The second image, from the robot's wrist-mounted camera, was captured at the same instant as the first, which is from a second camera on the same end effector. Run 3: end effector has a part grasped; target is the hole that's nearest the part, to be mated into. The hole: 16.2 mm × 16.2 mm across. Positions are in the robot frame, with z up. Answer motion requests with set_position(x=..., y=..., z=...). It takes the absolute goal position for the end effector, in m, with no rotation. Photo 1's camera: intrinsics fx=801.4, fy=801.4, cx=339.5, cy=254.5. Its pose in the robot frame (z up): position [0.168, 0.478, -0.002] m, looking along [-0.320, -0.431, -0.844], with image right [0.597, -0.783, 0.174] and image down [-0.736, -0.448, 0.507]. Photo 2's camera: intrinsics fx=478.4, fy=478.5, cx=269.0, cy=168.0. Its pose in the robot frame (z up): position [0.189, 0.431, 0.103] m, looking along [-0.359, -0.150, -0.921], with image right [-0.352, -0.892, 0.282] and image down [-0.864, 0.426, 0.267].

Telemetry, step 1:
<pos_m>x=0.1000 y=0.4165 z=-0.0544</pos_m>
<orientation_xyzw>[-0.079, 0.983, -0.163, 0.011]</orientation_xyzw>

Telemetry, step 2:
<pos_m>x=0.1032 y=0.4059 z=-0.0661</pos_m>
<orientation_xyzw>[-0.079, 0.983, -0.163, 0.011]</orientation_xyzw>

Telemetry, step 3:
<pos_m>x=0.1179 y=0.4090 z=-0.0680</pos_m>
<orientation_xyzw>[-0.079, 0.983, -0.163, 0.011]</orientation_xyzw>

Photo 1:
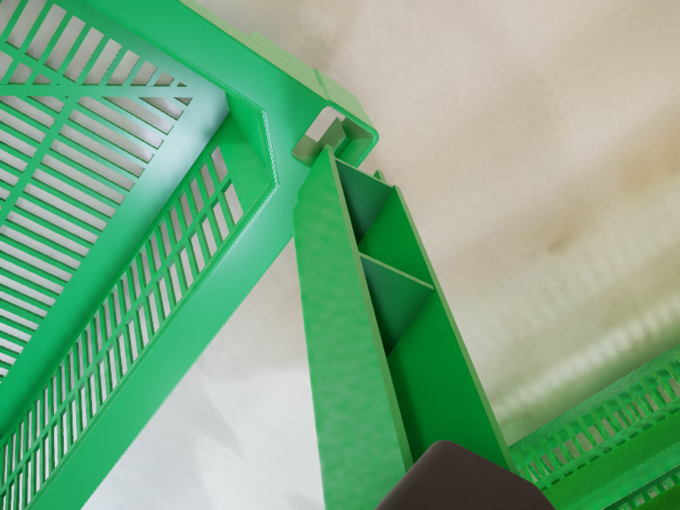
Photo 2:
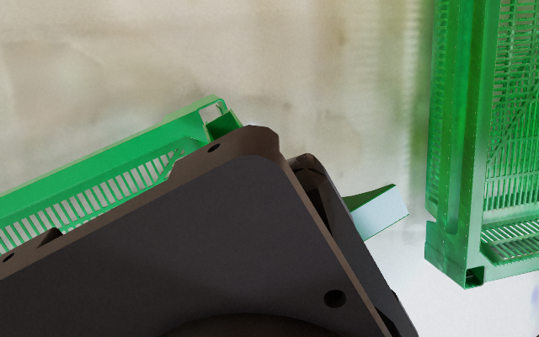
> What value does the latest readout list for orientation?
[-0.079, 0.983, -0.163, 0.011]
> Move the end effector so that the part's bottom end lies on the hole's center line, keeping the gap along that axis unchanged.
set_position(x=0.1211, y=0.4095, z=-0.0680)
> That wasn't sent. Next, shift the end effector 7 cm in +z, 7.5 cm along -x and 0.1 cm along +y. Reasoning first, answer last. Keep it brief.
Now at x=0.1179 y=0.4090 z=-0.0680
Move by x=-0.0750 y=0.0010 z=0.0700
x: 0.1179 - 0.0750 = 0.0429
y: 0.4090 + 0.0010 = 0.4100
z: -0.0680 + 0.0700 = 0.0020
Final answer: set_position(x=0.0429, y=0.4100, z=0.0020)
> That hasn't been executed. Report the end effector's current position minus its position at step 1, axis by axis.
x=0.0179 y=-0.0075 z=-0.0136
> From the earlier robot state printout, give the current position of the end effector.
x=0.1179 y=0.4090 z=-0.0680
